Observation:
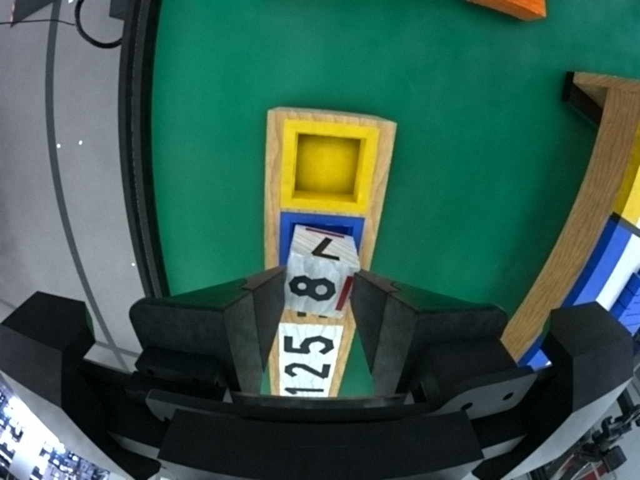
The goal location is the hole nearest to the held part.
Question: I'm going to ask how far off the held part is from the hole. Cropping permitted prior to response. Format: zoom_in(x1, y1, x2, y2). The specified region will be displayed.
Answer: zoom_in(260, 200, 370, 310)
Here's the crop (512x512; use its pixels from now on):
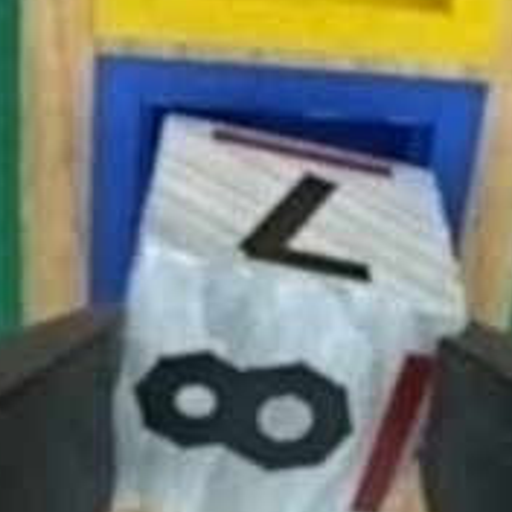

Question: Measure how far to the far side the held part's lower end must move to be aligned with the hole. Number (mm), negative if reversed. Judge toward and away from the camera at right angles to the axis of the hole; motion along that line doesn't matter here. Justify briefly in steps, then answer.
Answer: Leading end at [269, 258], hole at [276, 237]
Gap along the axis ≈ 4.8 mm
Pushed straight in, it lands at [268, 236]
Its miss has a component of 1.6 px to the near side
Scale that way ≈ 7.28 px/mm
Offset = 1.6 / 7.28 = 0.2 mm
Answer: 0.2

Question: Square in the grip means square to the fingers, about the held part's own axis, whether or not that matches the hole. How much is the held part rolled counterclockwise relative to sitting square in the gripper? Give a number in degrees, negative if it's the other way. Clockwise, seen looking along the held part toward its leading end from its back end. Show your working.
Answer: Across its leading end, its midline runs from [140, 230] to [395, 284]
Square in the fingers, that would run from [138, 255] to [400, 260]
So it's rolled about 12° clockwise
Answer: -12

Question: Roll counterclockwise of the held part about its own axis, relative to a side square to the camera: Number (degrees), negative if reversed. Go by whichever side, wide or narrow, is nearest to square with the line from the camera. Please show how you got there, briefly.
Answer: Across its leading end, its midline runs from [140, 230] to [395, 284]
Square to the camera, that would run from [138, 258] to [401, 258]
So it's rolled about 14° clockwise
Answer: -14

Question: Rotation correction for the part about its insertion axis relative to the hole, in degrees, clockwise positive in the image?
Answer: -9

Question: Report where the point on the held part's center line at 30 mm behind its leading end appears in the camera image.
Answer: [269, 415]

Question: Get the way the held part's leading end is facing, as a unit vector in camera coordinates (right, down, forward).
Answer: [-0.01, -0.45, 0.89]

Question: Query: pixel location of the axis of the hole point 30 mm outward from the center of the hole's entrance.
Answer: [284, 396]

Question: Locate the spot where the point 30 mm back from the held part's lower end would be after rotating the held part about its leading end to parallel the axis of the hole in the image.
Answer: [276, 426]
